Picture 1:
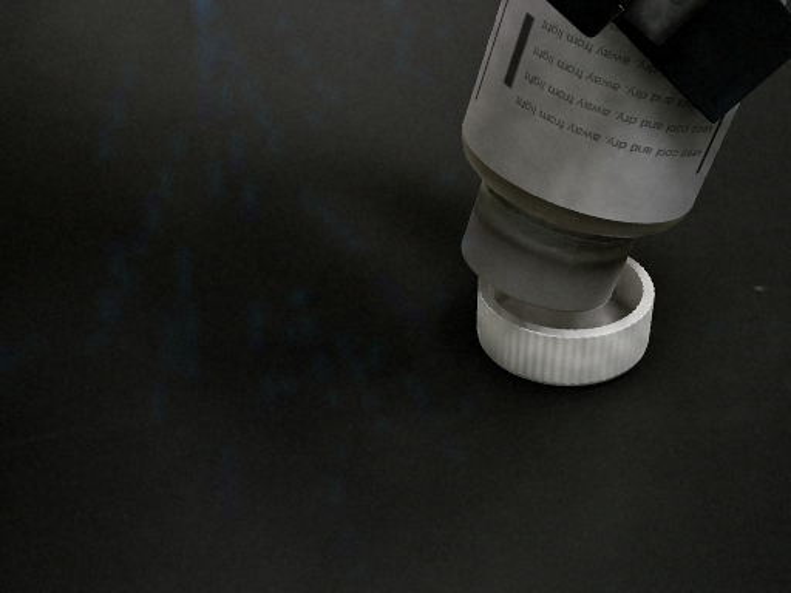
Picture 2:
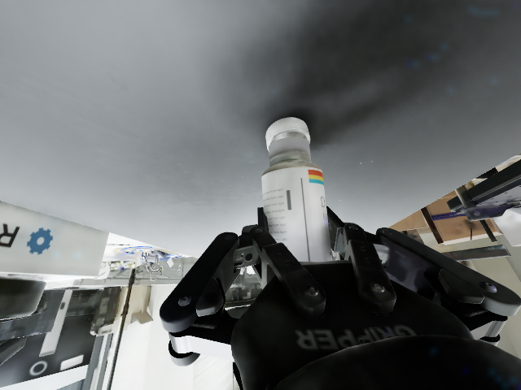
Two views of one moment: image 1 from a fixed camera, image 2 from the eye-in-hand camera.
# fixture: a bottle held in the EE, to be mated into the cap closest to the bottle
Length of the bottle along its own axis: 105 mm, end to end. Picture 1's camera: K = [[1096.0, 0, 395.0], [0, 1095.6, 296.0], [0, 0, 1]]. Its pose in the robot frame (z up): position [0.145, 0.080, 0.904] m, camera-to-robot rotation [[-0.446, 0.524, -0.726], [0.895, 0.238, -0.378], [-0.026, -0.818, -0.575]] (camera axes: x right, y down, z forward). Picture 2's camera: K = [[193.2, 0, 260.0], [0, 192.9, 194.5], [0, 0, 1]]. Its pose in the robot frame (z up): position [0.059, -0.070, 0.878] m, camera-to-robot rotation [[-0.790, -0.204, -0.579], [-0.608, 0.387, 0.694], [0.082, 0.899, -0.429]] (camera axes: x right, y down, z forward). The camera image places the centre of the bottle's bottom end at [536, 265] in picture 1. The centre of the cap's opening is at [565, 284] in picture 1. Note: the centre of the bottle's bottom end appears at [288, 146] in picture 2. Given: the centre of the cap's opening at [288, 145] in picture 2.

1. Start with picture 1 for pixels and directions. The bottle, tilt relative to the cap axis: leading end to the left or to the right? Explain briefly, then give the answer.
Leading end at [536, 265]
50 mm back along its center line: [618, 55]
If it were straight, that would be at [549, 51]
The difference has a component of 69.2 px to the right
At about 5.18 px/mm, that's 69.2 / 5.18 = 13.4 mm
Its tail end leans asin(13.4 / 50) = 16° that way, so its leading end points to the left
Answer: Left
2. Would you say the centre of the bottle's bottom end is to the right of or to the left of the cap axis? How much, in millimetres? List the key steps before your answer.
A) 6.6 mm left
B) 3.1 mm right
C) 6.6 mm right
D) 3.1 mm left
Leading end at [536, 265], cap at [565, 284]
Gap along the axis ≈ 7.6 mm
Pushed straight in, it lands at [535, 293]
Its miss has a component of 29.6 px to the left
Scale that way ≈ 4.47 px/mm
Offset = 29.6 / 4.47 = 6.6 mm
Answer: A
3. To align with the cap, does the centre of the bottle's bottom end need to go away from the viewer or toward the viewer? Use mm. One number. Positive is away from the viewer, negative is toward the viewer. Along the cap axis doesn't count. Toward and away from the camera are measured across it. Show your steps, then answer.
Picture 1: leading end at [536, 265], cap at [565, 284]
Picture 2: leading end at [288, 146], cap at [288, 145]
Let g be the gap along the axis, d the offset away from picture 1's camera, and s the offset to the right in picture 1
s ≈ -6.6 mm
In picture 1 it looks 3.6 mm out along the axis: 0.83 g + 0.56 d + 0.01 s = 3.6
In picture 2 it looks -0.2 mm across the axis (right is positive): 0.83 d - 0.56 s = -0.2
Solving: g = 7.6 mm, d = -4.7 mm
Answer: 4.7
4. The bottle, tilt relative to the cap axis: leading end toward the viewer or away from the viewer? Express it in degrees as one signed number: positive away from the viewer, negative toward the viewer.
-5
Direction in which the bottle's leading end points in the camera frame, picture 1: [-0.25, 0.81, 0.53]
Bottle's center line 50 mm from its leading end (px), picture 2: [293, 203]
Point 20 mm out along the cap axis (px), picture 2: [291, 163]
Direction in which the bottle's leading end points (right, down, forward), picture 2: [-0.06, -0.98, 0.16]
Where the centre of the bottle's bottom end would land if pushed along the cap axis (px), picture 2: [287, 139]
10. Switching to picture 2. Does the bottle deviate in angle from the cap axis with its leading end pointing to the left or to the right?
Right
